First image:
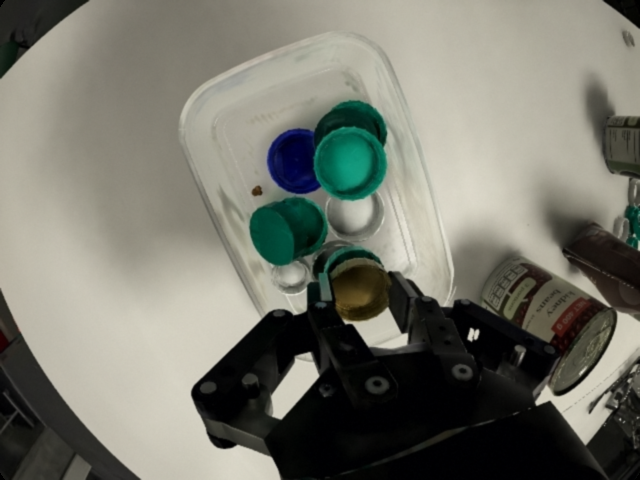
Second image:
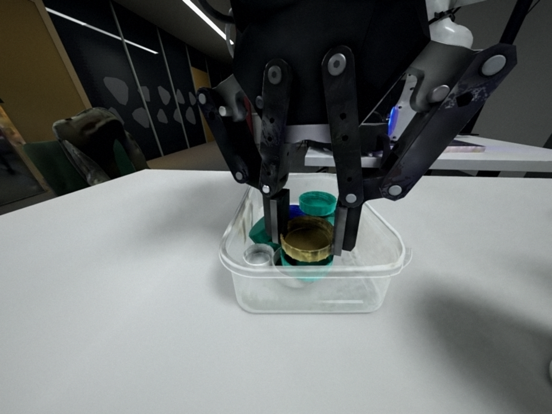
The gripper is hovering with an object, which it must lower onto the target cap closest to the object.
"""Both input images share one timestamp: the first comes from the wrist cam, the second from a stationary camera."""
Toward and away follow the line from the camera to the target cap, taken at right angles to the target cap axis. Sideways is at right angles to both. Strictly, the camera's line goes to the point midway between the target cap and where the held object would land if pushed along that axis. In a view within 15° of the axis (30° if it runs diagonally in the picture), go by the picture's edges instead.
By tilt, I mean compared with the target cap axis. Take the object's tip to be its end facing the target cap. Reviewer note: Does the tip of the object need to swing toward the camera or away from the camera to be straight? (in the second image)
The tip needs to swing 4.7° toward the camera.
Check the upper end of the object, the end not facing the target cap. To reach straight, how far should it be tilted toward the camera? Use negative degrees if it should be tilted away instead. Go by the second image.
-4.7°
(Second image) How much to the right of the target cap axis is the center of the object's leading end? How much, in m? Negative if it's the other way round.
0.0000
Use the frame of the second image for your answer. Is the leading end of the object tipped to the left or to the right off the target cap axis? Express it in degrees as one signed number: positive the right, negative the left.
1.6
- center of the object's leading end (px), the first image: (357, 285)
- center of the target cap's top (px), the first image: (355, 279)
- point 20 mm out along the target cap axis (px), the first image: (361, 294)
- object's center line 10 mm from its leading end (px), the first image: (360, 294)
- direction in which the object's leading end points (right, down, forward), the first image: [-0.04, -0.37, 0.93]
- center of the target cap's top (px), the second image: (306, 250)
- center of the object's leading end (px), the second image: (307, 242)
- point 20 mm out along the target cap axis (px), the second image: (307, 229)
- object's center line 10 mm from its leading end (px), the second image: (307, 232)
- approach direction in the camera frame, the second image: [0.05, 0.88, 0.46]
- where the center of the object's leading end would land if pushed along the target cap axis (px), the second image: (306, 250)
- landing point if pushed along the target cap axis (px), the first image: (355, 279)
